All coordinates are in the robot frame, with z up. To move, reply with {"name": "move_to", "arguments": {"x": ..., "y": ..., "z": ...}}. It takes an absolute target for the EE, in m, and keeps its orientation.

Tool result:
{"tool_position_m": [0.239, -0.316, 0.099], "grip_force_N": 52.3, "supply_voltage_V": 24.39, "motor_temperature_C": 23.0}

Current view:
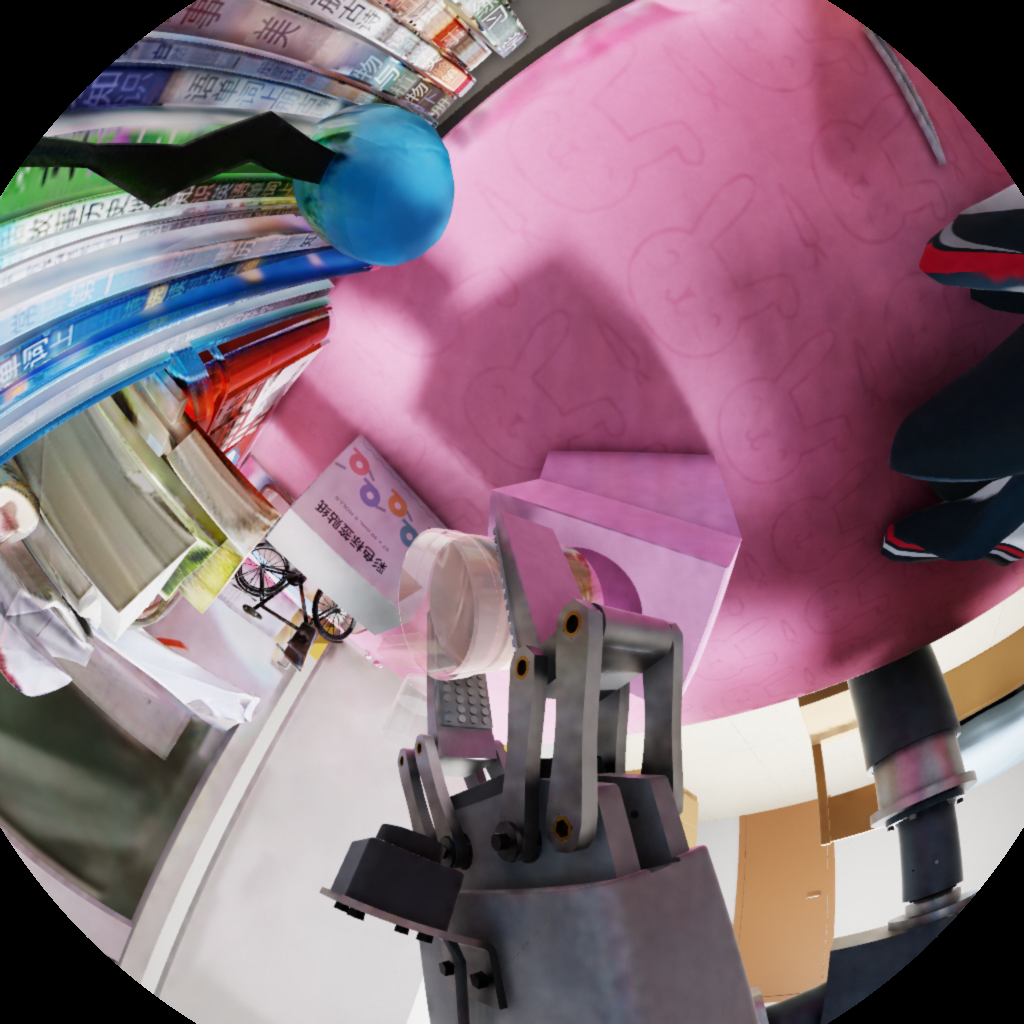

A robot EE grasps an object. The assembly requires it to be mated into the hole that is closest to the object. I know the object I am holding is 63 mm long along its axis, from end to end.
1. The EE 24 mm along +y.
{"name": "move_to", "arguments": {"x": 0.239, "y": -0.292, "z": 0.099}}
